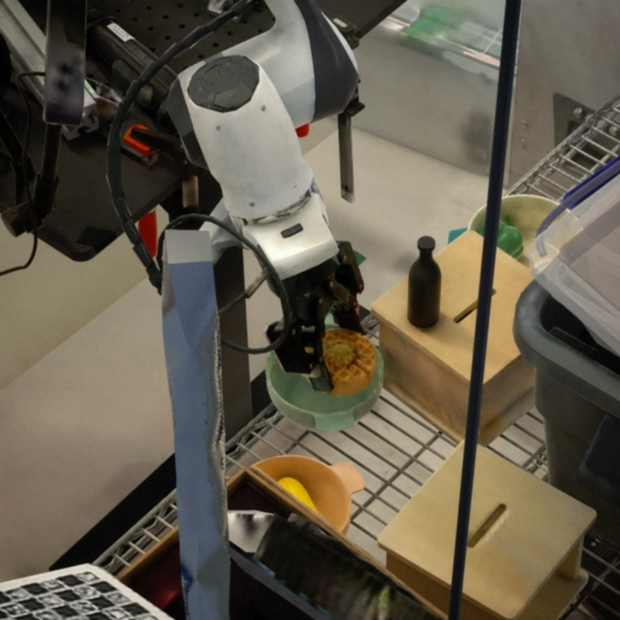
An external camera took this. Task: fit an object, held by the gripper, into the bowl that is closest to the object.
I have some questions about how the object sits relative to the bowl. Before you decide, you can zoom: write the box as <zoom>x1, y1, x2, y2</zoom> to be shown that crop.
<zoom>240, 260, 460, 480</zoom>
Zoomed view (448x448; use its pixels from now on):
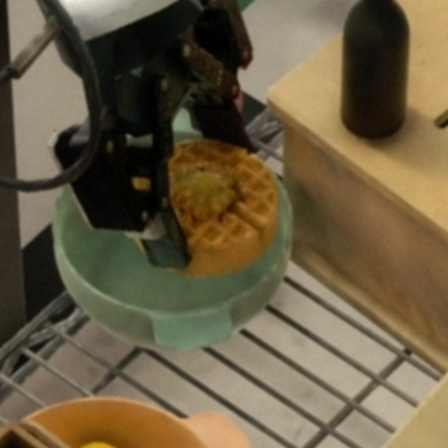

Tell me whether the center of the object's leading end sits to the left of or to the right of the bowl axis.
Right

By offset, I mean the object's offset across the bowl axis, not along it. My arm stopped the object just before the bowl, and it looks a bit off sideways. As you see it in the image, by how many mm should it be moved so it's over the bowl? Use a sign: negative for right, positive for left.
+15.7 mm

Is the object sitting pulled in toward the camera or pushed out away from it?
Pulled in toward the camera, 1.9 mm.

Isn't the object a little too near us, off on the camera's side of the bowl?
Yes

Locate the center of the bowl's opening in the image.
[172, 220]

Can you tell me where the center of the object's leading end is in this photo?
[203, 221]

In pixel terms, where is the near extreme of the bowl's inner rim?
[171, 311]

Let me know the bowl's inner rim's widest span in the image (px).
230 px

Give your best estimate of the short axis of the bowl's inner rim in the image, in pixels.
176 px

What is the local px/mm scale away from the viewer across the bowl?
1.6

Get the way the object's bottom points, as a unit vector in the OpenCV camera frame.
[-0.01, 0.66, 0.75]

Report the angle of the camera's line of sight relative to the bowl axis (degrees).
40°

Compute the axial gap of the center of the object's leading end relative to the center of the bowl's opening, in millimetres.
1.9 mm

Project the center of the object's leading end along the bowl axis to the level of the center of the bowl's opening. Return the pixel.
[203, 224]
